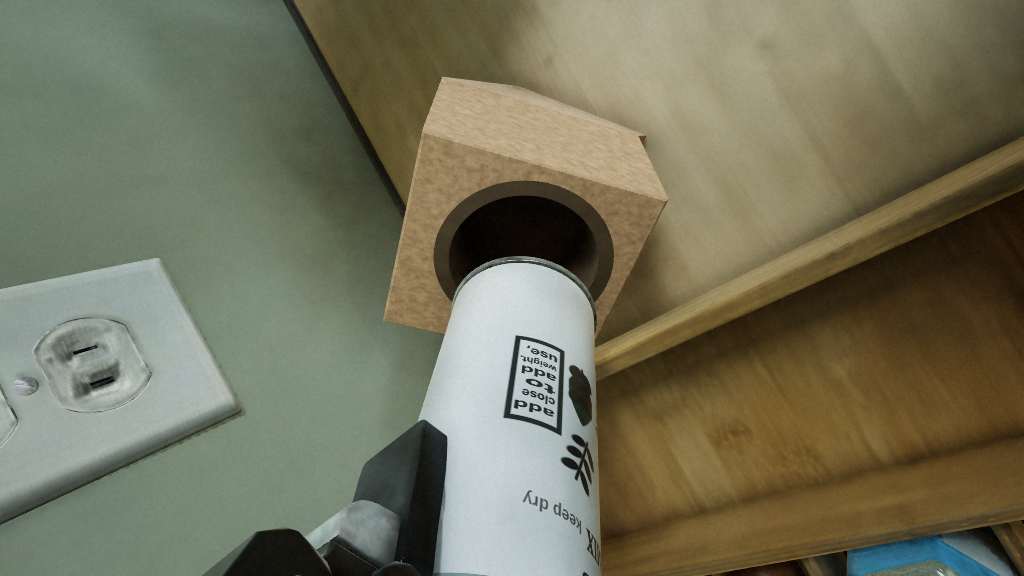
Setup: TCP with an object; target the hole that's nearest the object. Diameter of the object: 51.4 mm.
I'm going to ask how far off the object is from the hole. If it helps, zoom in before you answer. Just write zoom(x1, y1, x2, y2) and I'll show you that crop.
zoom(190, 46, 720, 576)
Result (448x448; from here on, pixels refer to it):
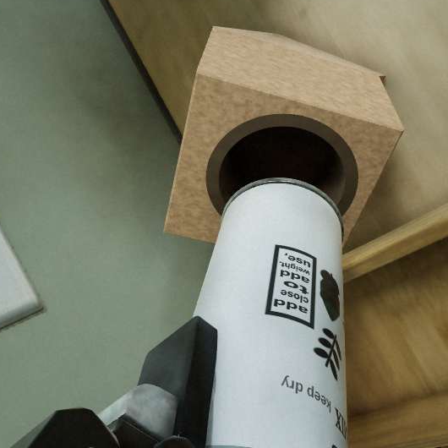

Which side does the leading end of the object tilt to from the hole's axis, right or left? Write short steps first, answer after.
Leading end at [281, 229]
50 mm back along its center line: [269, 321]
If it were straight, that would be at [283, 324]
The difference has a component of 14.2 px left
At about 3.0 px/mm, that's 14.2 / 3.0 = 4.7 mm
Its back end leans asin(4.7 / 50) = 5° that way, so its leading end points right
=> Right

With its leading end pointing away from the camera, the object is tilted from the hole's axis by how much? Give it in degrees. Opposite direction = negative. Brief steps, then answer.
If it were straight, the object would be seen about 39° from end-on
It's seen about 38° from end-on
Its back end leans 39 - 38 = 1° towards the camera, so its leading end points away from the camera
=> +1

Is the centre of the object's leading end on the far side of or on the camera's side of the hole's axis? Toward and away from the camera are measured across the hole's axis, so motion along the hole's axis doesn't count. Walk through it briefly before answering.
Leading end at [281, 229], hole at [281, 183]
Gap along the axis ≈ 23.5 mm
Pushed straight in, it lands at [281, 197]
Its miss has a component of 13.6 px away from the camera
Scale that way ≈ 1.81 px/mm
Offset = 13.6 / 1.81 = 7.5 mm
=> Far side
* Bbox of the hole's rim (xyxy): [218, 126, 345, 232]
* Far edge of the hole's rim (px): [282, 232]
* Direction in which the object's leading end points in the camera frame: [0.10, -0.57, 0.82]
